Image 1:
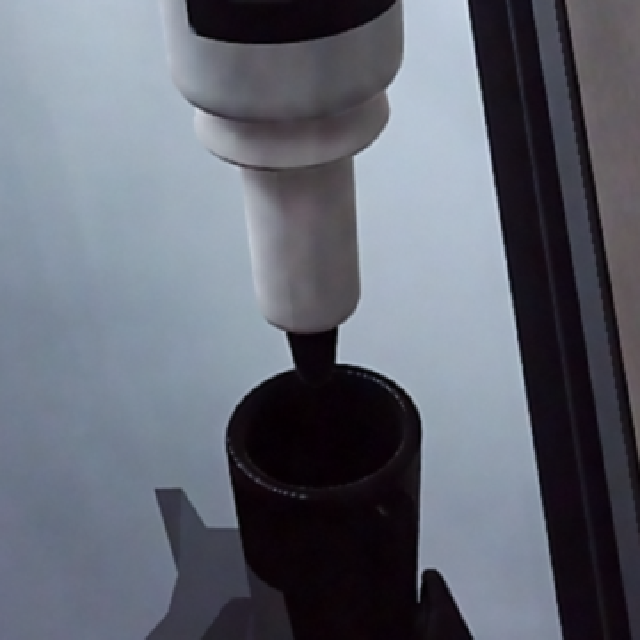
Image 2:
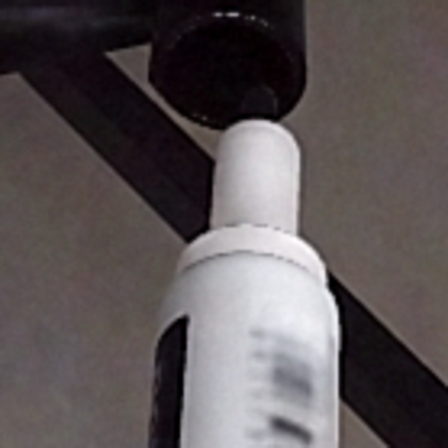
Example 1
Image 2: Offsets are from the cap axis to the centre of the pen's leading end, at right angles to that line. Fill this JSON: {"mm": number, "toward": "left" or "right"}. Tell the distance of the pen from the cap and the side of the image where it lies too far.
{"mm": 3, "toward": "right"}
